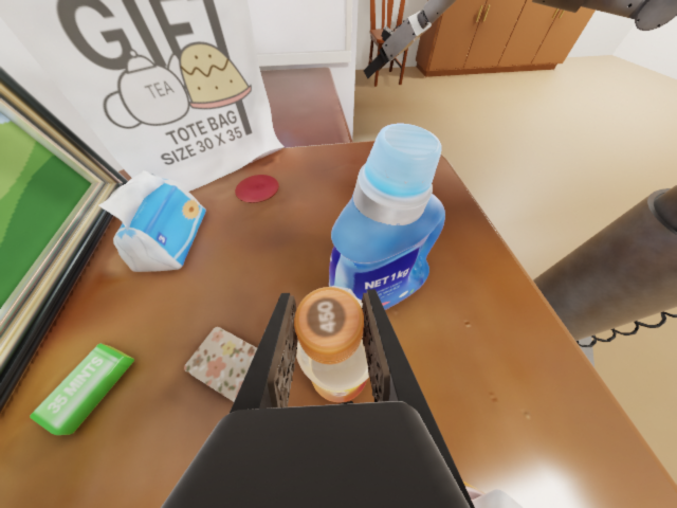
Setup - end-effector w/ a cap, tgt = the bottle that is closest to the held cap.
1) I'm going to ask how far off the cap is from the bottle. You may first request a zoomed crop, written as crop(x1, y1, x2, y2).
crop(220, 250, 410, 440)
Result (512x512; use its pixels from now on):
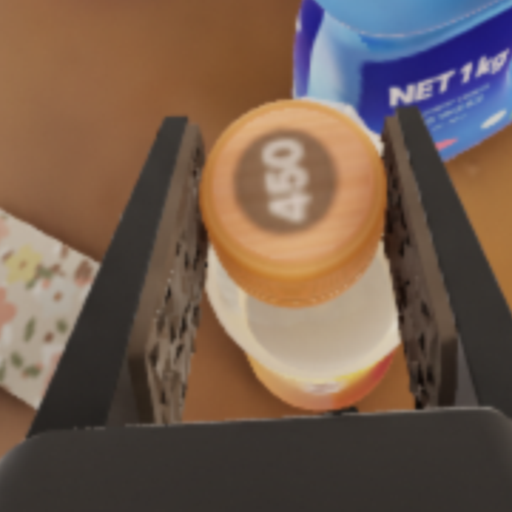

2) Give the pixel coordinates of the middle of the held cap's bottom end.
(297, 216)

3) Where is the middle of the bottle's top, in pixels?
(314, 153)

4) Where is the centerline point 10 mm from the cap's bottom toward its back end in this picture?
(294, 197)

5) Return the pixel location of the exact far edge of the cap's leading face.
(292, 138)

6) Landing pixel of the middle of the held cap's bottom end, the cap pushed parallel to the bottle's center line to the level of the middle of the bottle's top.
(297, 223)

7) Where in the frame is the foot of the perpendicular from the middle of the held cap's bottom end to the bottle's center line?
(314, 144)

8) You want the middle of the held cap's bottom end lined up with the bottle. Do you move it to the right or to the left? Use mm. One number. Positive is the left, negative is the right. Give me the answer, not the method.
-4.3

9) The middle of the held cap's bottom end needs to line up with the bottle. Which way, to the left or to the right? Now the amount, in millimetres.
4.3 mm right

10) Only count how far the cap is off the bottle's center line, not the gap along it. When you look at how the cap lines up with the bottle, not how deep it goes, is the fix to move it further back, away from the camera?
Yes

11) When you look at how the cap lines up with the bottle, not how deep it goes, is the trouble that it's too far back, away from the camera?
No

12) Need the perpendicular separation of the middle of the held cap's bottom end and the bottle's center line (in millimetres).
14.7
